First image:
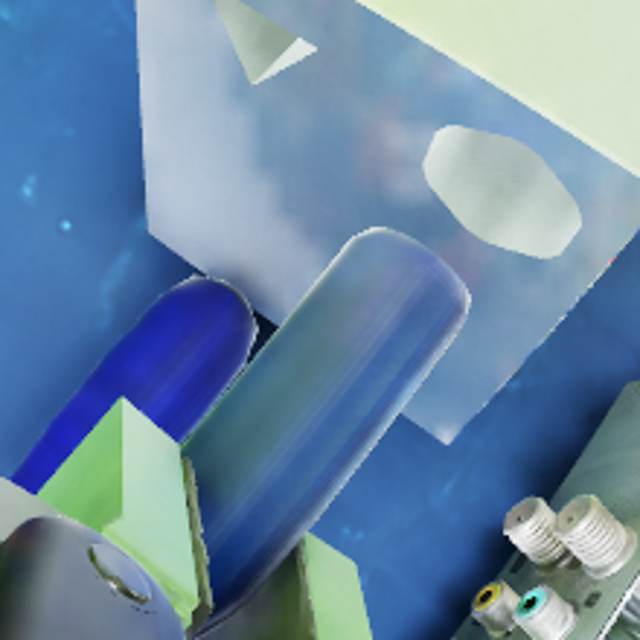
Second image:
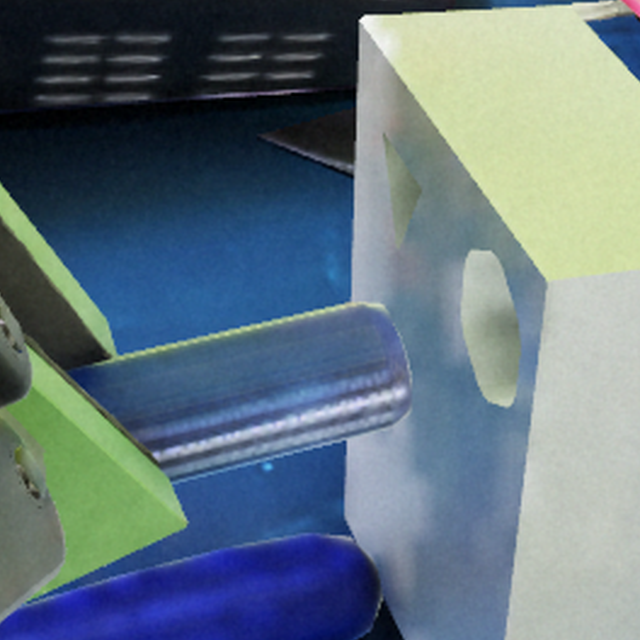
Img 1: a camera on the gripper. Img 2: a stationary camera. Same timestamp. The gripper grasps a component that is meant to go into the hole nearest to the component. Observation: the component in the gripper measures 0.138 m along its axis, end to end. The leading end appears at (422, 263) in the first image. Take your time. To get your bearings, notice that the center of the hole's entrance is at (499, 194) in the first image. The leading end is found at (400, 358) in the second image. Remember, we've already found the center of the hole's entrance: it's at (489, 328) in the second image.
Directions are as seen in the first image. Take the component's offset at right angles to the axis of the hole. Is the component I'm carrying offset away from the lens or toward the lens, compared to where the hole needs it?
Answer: It's offset away from the lens.
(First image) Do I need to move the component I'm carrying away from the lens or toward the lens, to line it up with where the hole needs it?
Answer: I need to move it toward the lens.
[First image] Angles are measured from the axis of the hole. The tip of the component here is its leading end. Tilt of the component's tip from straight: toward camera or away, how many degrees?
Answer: Toward, 8°
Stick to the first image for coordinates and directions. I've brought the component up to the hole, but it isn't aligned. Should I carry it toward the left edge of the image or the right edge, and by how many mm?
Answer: The right edge, 2.5 mm
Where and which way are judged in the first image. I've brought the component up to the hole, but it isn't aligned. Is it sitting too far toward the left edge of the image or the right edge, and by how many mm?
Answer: The left edge, 2.5 mm
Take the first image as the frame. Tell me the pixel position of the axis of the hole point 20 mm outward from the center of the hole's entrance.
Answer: (402, 331)
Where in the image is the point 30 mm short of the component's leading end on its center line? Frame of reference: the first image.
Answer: (248, 486)
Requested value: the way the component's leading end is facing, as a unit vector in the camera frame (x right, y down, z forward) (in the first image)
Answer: [0.63, -0.71, 0.33]
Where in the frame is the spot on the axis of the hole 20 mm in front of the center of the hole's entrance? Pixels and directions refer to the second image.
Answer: (326, 350)
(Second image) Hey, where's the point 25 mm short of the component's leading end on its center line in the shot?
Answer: (192, 408)
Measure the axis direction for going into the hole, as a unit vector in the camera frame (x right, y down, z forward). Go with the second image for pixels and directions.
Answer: [0.90, -0.18, 0.39]
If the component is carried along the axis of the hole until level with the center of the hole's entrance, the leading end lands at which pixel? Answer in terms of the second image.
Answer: (478, 347)
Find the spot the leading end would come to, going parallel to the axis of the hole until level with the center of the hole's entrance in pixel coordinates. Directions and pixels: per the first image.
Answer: (467, 201)
